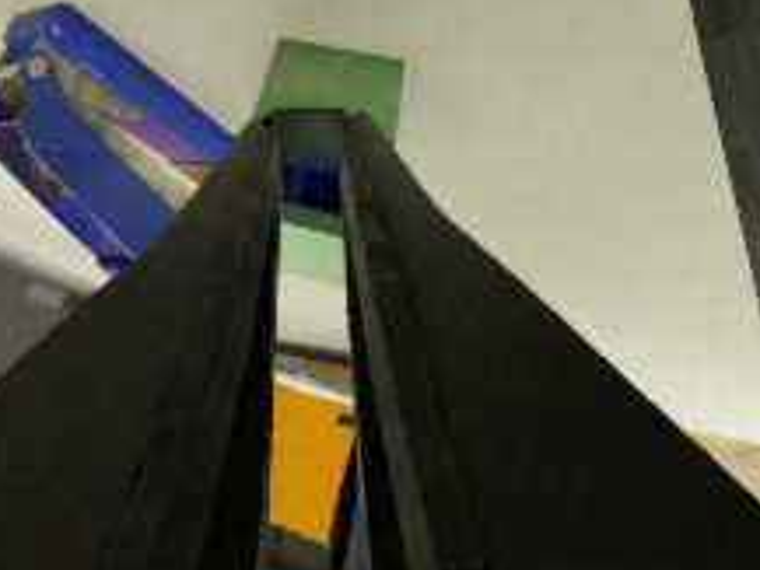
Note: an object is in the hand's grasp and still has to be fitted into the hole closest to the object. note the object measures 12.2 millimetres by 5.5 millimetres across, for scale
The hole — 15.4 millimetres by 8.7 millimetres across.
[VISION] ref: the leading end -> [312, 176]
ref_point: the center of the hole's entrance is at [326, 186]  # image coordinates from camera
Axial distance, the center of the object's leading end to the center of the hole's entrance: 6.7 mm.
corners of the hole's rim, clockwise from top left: [297, 159], [363, 174], [357, 216], [287, 199]
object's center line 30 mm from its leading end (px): [309, 132]
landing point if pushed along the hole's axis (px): [313, 188]
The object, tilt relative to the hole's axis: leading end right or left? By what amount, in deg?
left, 1°
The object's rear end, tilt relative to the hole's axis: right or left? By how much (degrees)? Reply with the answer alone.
right, 1°
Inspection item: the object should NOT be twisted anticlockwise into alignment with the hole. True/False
True
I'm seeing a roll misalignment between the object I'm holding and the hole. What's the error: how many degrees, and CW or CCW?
13° CCW
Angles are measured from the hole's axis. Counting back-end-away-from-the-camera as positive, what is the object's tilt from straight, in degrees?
-8 degrees
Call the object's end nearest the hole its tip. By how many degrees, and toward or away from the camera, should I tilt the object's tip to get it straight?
8 degrees, toward the camera.
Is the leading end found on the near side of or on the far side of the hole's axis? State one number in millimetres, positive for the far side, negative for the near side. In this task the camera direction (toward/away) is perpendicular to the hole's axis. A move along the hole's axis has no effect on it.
-0.1
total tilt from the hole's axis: 8°
